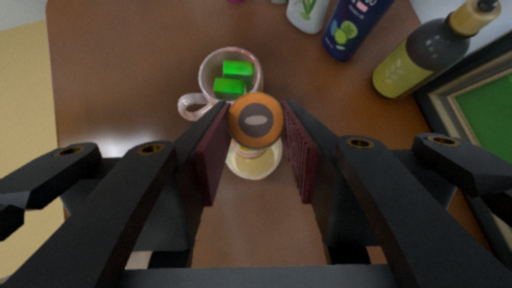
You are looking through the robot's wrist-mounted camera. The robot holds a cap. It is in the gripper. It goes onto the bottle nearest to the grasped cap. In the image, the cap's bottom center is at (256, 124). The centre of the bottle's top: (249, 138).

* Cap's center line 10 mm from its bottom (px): (256, 121)
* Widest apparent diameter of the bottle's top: 38 px
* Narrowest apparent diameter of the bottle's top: 36 px
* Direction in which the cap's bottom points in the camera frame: [0.01, 0.06, 1.00]
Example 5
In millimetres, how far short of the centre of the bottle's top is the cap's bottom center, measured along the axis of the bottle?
Can't tell exactly from nearly end-on: probably 46 to 64 mm. A look from the side would help.
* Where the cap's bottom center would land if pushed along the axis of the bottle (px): (257, 141)
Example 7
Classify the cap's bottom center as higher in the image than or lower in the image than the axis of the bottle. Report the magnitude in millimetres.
Lower, 2.7 mm
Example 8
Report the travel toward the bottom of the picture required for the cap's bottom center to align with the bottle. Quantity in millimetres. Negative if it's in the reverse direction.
-2.7
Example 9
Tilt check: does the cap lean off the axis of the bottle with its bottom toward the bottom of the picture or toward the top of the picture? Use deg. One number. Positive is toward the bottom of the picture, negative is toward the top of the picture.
-7
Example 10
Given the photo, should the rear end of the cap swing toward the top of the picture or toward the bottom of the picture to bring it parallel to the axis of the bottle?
Up
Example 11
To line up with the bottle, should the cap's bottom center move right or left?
Left
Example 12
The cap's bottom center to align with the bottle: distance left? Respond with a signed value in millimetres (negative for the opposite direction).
6.8
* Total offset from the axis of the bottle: 7.3 mm
